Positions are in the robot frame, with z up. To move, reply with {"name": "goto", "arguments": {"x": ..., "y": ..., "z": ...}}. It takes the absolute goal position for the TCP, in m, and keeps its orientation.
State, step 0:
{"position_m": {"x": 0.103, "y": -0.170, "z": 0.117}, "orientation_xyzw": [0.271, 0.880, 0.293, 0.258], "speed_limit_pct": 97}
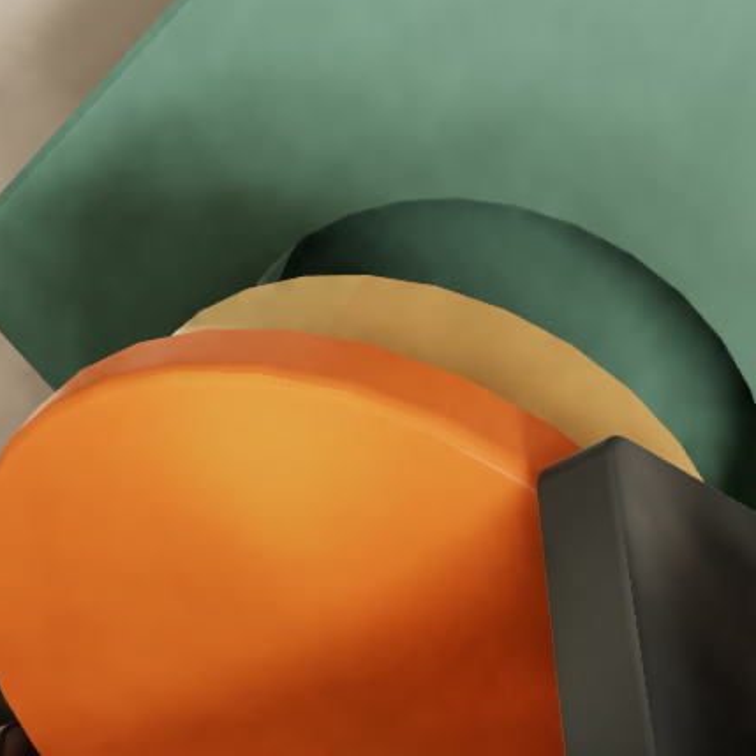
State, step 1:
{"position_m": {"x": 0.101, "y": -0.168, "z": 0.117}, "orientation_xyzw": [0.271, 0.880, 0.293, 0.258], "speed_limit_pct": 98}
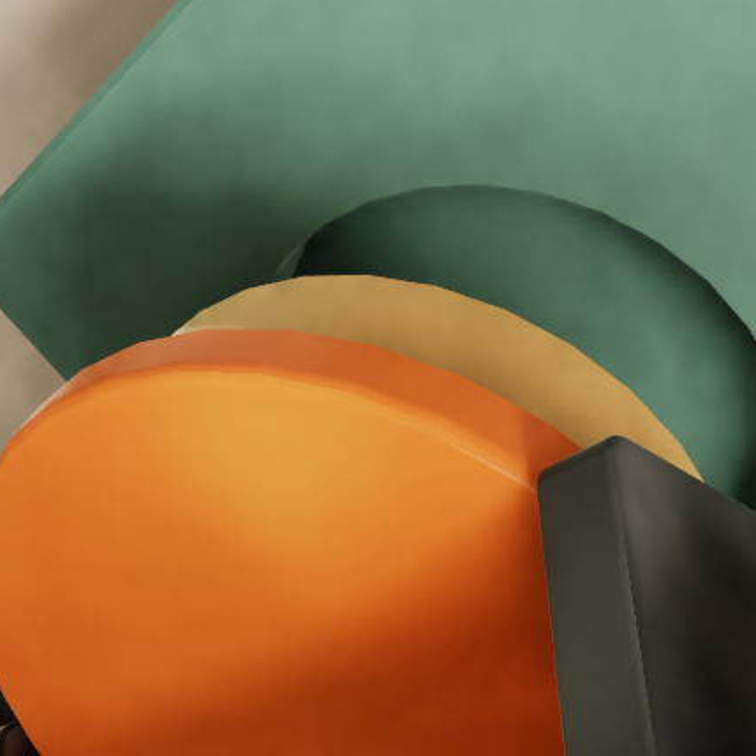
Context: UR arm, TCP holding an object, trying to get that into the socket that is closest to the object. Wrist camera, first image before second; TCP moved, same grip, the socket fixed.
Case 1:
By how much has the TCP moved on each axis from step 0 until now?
{"x": -0.002, "y": 0.002, "z": 0.000}

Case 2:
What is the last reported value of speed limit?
98%

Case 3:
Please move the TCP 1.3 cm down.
{"name": "goto", "arguments": {"x": 0.101, "y": -0.168, "z": 0.104}}
